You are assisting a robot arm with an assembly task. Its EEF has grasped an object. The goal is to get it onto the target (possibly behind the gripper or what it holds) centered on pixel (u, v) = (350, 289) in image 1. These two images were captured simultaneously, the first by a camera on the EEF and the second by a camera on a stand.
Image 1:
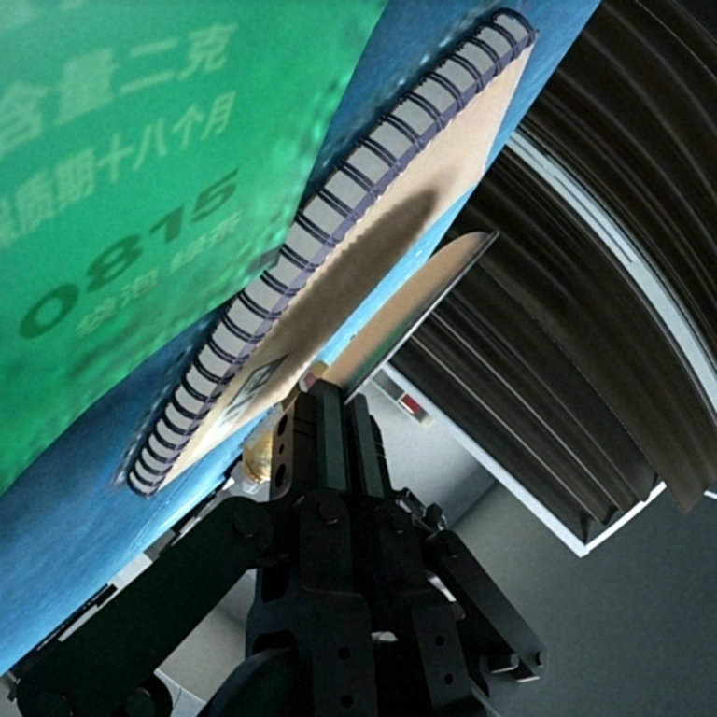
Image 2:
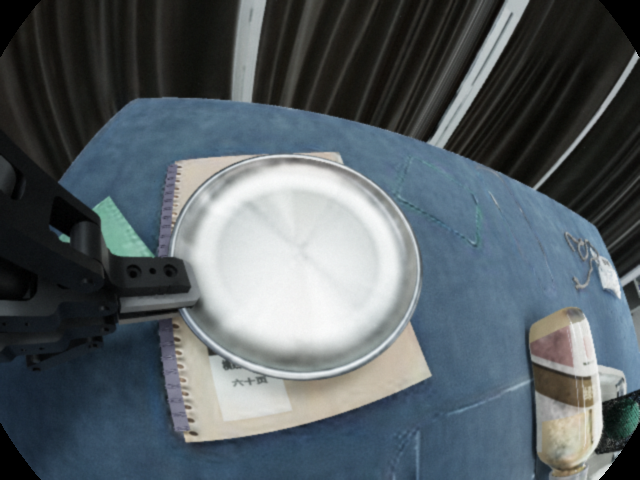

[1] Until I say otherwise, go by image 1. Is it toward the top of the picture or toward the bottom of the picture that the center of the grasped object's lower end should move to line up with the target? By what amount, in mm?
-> up, 7 mm
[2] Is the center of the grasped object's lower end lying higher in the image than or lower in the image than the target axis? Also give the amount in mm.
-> lower, 7 mm
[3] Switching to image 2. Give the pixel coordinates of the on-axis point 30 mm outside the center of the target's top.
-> (278, 228)
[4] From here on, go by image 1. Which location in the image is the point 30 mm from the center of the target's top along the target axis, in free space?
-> (402, 336)
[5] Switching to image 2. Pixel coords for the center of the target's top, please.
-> (274, 256)
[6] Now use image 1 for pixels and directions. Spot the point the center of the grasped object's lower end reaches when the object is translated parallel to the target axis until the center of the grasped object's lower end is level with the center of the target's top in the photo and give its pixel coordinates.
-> (342, 303)
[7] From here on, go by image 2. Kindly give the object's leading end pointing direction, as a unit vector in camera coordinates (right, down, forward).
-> [-0.17, 0.55, 0.82]
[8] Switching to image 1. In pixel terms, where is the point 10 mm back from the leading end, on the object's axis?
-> (389, 345)
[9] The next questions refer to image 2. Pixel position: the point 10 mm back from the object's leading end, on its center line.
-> (302, 241)
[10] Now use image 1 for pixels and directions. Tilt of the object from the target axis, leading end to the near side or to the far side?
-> far side
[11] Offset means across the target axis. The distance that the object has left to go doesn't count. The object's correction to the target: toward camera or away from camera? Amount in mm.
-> Toward camera, 13 mm.
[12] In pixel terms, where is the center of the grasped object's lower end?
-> (373, 331)
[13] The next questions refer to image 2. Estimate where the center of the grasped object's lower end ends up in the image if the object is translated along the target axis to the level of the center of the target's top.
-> (295, 266)
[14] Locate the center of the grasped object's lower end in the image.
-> (300, 251)
